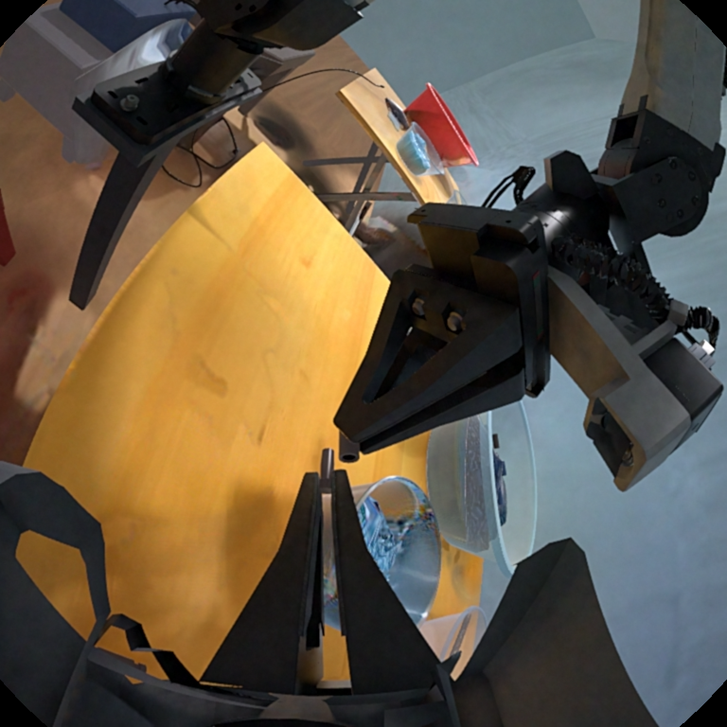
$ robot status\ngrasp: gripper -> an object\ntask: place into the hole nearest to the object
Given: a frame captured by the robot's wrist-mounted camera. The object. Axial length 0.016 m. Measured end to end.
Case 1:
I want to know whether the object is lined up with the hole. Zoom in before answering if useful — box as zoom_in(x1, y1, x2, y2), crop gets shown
zoom_in(300, 400, 400, 500)
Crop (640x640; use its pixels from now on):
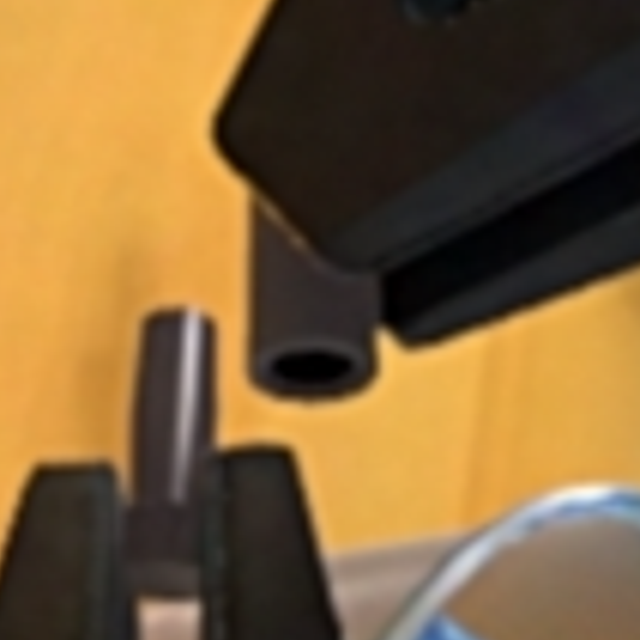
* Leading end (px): [178, 324]
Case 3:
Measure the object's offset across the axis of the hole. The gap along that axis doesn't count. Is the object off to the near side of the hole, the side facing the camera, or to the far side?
near
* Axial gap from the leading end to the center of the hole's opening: 3.2 mm
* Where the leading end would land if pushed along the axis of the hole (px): [181, 278]
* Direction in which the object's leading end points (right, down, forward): [-0.01, -0.74, 0.67]
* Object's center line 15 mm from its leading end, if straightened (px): [167, 559]
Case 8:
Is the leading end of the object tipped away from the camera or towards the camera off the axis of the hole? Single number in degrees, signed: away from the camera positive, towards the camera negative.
-4
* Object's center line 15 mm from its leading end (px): [167, 566]
